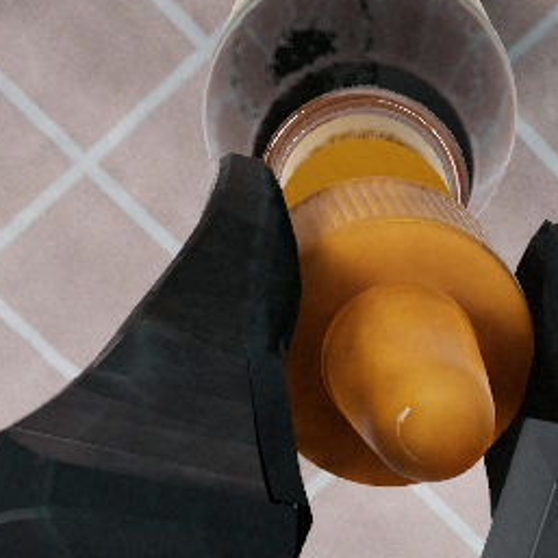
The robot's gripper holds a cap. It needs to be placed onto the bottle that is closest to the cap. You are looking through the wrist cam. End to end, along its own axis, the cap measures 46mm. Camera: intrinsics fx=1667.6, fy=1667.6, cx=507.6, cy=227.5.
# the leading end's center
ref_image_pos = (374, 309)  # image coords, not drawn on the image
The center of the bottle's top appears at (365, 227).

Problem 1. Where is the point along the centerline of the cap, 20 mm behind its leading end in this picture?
(398, 357)

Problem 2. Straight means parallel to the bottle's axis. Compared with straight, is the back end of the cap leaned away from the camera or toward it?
Toward the camera

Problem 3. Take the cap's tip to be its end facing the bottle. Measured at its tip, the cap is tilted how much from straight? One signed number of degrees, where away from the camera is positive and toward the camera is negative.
+4°

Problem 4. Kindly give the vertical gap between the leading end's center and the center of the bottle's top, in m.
0.0395 m

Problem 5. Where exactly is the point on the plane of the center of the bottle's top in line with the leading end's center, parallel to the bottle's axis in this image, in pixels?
(369, 215)

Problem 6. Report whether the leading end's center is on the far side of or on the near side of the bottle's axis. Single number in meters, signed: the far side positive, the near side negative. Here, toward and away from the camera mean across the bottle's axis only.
-0.0017

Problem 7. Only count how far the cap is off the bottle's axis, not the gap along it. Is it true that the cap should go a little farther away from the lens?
Yes

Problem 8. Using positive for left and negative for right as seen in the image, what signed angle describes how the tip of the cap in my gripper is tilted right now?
6°

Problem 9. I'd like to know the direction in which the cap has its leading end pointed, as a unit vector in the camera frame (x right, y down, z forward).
[-0.20, -0.20, 0.96]
